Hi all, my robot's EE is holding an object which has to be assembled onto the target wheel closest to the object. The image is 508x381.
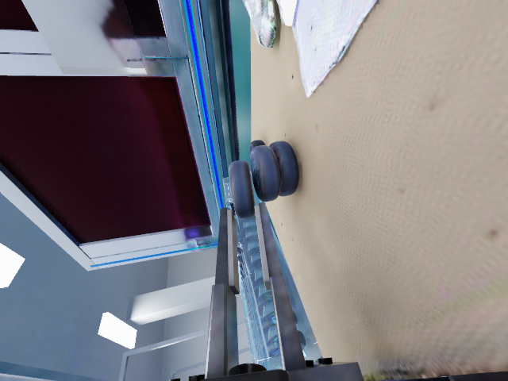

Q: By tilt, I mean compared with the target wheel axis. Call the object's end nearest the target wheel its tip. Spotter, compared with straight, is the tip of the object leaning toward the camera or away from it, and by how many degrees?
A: Toward the camera, 10°
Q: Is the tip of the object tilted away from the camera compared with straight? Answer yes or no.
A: no
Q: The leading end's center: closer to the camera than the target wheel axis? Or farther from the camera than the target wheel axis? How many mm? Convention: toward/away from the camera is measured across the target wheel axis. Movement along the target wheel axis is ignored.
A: Hard to tell from this view: probably between 6.0 mm closer and 11.0 mm farther. A closer look or another angle would help.
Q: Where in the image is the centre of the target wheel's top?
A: (255, 175)
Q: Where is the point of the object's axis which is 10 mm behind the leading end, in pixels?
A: (239, 190)
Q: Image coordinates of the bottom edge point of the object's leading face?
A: (256, 214)
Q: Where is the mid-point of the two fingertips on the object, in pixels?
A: (244, 214)
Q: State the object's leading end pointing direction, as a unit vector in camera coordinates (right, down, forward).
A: [0.99, -0.15, -0.01]
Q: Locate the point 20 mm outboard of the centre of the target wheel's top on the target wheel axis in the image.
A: (229, 179)
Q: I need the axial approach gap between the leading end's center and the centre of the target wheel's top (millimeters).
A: 4.4 mm
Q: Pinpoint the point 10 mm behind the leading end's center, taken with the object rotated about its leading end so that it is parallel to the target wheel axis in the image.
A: (239, 190)
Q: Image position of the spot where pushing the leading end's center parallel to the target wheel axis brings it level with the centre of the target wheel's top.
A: (258, 187)
